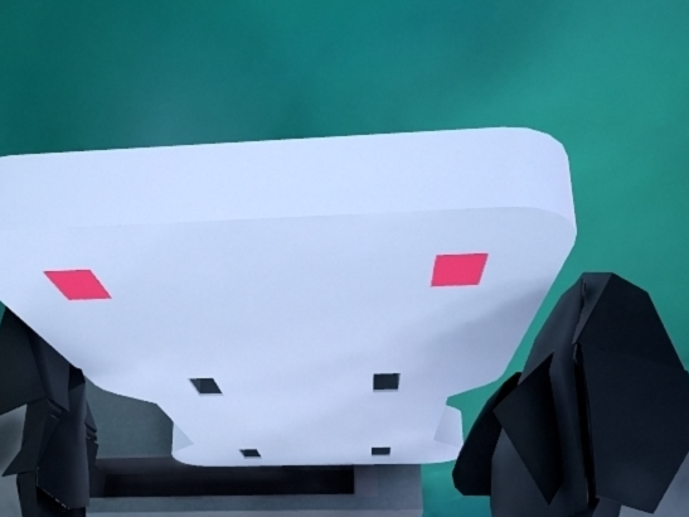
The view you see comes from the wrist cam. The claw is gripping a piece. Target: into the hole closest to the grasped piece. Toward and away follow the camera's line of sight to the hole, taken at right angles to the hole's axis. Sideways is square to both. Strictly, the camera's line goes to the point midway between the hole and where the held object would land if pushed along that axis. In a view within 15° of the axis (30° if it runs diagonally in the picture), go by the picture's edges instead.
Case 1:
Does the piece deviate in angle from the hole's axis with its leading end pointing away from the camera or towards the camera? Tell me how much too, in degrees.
6° away
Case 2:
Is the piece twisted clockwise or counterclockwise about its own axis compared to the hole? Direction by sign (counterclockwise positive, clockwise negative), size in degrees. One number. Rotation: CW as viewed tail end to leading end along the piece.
0
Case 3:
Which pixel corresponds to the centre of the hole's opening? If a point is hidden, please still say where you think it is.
[216, 475]
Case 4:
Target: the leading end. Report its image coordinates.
[318, 447]
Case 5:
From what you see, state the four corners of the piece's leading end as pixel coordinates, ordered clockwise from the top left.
[199, 431], [440, 427], [442, 463], [198, 466]
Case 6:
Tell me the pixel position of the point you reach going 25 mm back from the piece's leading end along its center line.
[311, 422]
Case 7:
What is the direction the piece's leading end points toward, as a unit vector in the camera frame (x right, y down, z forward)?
[0.10, 0.29, 0.95]
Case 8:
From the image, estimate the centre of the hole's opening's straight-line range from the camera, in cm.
20.3 cm
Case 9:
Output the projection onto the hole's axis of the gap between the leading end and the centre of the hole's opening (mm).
2.4
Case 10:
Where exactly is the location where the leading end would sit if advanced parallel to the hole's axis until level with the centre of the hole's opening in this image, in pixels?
[319, 450]
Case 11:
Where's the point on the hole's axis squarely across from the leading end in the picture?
[214, 473]
